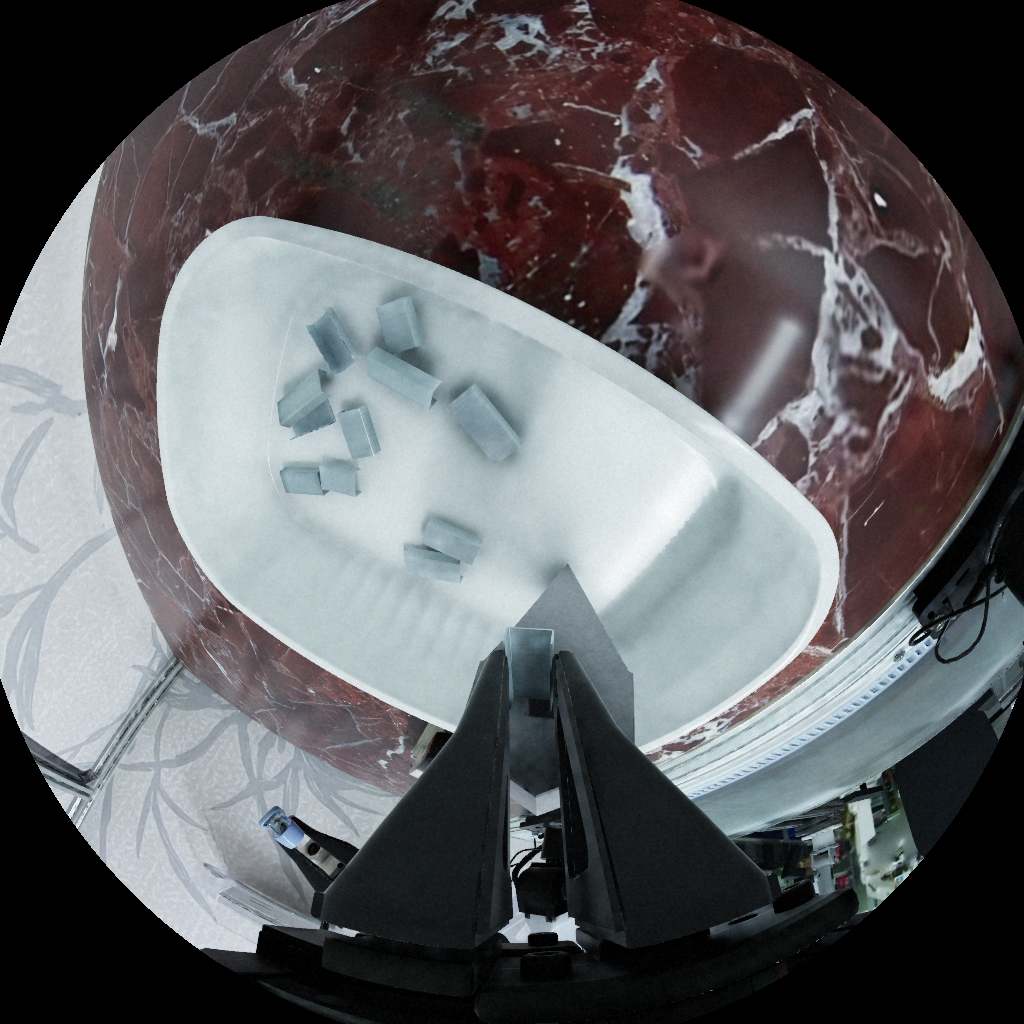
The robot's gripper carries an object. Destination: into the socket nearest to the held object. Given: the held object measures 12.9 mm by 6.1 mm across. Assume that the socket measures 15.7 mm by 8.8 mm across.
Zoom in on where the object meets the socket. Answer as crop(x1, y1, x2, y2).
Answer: crop(460, 600, 600, 740)
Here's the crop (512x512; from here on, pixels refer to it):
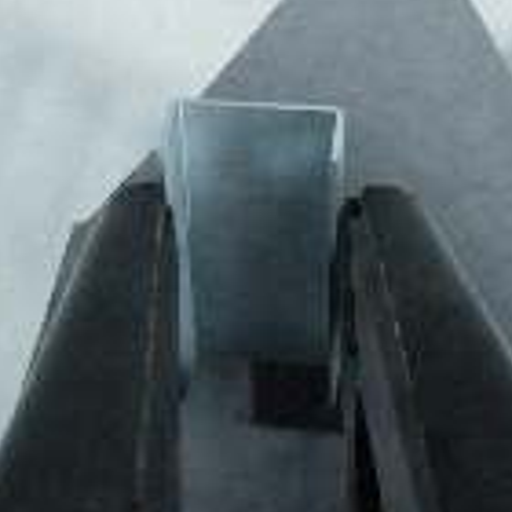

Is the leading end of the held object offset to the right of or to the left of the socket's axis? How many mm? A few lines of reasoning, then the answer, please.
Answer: Leading end at [260, 383], socket at [330, 389]
Gap along the axis ≈ 2.1 mm
Pushed straight in, it lands at [261, 394]
Its miss has a component of 69.6 px to the left
Scale that way ≈ 11.6 px/mm
Offset = 69.6 / 11.6 = 6.0 mm
So: 6.0 mm left

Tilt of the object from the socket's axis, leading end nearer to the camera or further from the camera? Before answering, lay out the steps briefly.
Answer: If it were straight, the object would be seen about 30° from end-on
It's seen about 39° from end-on
Its tail end leans 39 - 30 = 9° further from the camera, so its leading end points nearer to the camera
So: Nearer

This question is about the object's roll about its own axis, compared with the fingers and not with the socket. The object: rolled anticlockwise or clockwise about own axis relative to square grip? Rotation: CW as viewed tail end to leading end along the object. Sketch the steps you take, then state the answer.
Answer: Across its leading end, its midline runs from [185, 376] to [336, 388]
Square in the fingers, that would run from [184, 386] to [336, 378]
So it's rolled about 10° clockwise
So: Clockwise

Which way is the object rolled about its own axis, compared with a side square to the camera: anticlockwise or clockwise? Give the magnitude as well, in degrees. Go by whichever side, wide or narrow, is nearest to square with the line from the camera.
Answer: 9° clockwise
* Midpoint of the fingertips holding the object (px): [253, 246]
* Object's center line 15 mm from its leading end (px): [256, 265]
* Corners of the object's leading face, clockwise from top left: [192, 350], [339, 362], [332, 415], [179, 402]
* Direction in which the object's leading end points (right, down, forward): [0.05, 0.93, 0.36]
